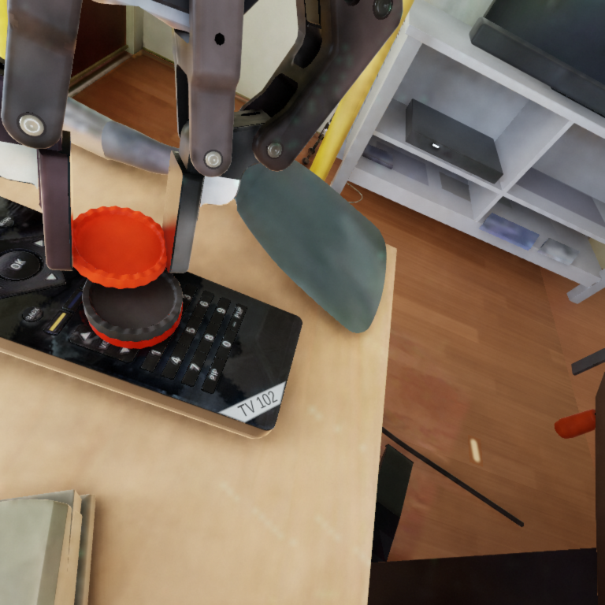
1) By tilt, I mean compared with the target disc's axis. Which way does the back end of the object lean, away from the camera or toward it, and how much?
Toward the camera, 2.6 degrees.
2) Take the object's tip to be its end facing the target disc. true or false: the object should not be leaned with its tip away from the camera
true
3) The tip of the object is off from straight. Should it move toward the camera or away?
toward
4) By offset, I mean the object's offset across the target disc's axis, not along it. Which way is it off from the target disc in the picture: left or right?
Left
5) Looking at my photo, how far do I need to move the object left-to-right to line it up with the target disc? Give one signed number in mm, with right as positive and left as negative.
+4.5 mm
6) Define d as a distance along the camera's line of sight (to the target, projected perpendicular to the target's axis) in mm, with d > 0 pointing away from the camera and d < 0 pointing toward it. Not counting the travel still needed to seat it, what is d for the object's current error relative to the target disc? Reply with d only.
15.1
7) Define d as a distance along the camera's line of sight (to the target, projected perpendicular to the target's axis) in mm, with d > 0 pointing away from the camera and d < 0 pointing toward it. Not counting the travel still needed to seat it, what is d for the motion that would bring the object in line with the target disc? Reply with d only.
-15.1
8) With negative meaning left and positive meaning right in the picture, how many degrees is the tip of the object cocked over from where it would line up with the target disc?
-5.1°
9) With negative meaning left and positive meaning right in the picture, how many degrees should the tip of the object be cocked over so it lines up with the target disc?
5.1°
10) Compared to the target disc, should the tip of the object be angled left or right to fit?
Right.
